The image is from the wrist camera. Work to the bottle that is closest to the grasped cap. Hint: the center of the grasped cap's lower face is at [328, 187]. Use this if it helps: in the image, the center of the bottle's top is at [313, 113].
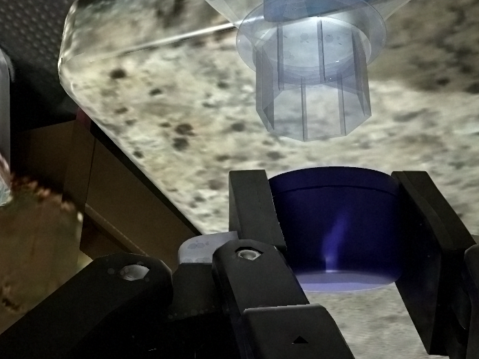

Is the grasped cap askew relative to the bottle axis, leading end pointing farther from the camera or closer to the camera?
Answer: Closer
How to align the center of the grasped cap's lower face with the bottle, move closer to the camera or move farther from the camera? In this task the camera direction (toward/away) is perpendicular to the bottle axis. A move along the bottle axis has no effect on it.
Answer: Closer
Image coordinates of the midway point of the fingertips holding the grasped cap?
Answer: [322, 216]
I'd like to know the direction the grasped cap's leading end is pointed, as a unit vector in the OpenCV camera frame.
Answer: [0.03, -0.93, 0.36]
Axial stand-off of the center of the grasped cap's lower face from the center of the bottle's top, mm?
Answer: 10.2 mm
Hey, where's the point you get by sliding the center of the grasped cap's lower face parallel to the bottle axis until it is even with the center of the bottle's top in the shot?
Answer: [325, 146]
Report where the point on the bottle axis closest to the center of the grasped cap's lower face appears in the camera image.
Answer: [315, 155]
